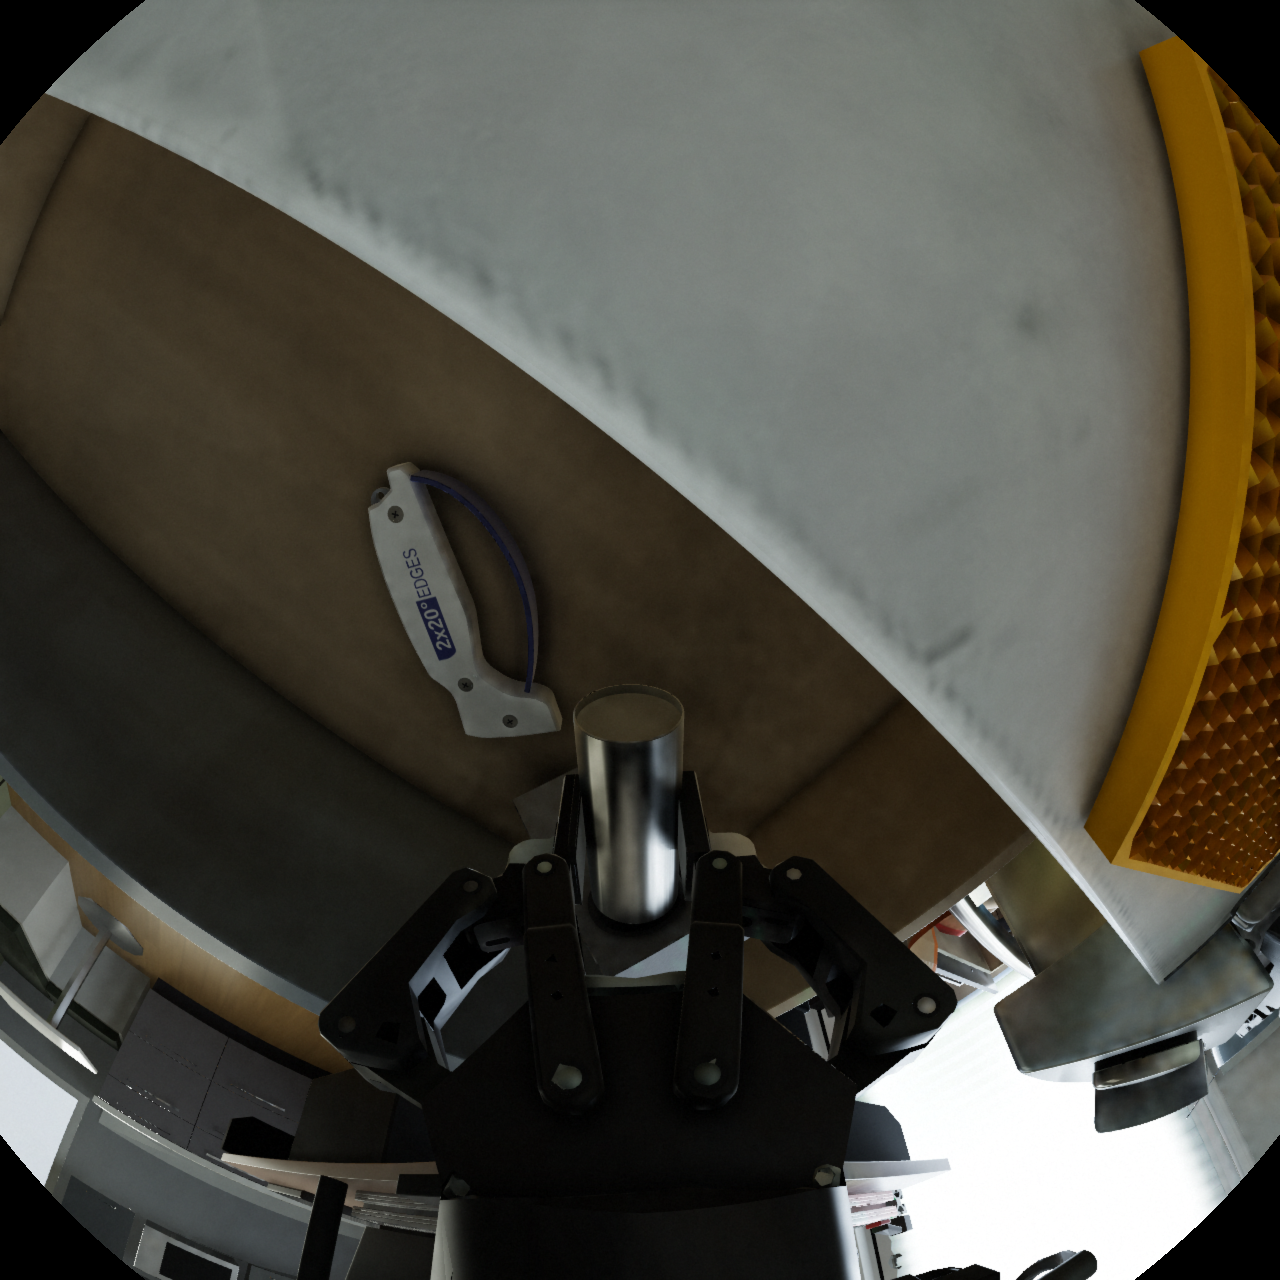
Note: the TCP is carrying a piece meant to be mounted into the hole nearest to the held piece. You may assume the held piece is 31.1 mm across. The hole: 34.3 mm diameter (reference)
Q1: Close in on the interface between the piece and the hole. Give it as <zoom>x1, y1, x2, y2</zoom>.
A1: <zoom>400, 630, 800, 1030</zoom>
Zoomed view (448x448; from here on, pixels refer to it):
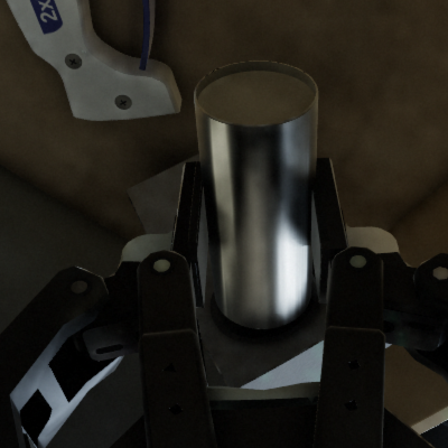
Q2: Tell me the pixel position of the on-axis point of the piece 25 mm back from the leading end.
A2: (261, 239)
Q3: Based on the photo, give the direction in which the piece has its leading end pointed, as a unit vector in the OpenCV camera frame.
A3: [0.02, 0.91, 0.42]
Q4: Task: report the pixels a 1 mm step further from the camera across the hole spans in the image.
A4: 2.3
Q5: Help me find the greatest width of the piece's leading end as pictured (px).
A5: 96
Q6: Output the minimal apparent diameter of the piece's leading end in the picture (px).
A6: 72
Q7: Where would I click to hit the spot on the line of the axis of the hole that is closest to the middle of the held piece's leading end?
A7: (261, 287)
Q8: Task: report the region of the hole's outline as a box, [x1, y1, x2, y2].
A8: [216, 257, 316, 338]
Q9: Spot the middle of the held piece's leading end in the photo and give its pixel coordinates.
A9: (262, 291)
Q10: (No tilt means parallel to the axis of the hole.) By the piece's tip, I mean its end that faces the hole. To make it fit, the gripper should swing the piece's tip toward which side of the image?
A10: Right
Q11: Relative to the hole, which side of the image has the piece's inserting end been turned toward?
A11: Left
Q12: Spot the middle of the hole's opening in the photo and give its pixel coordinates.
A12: (265, 296)
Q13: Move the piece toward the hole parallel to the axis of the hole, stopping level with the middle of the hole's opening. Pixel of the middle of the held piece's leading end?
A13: (267, 300)
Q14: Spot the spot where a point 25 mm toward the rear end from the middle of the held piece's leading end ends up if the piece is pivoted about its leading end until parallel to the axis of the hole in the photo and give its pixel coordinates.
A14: (240, 242)
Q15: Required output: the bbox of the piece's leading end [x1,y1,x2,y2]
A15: [214, 257, 311, 329]
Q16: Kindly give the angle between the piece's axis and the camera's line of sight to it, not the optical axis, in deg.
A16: 40
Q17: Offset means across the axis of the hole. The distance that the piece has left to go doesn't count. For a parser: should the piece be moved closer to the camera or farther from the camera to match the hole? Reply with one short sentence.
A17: It should be moved farther from the camera.
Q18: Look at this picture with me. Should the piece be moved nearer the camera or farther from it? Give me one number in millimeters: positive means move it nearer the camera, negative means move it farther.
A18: -2.1 mm
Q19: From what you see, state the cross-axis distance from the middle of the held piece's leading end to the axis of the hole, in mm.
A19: 2.1
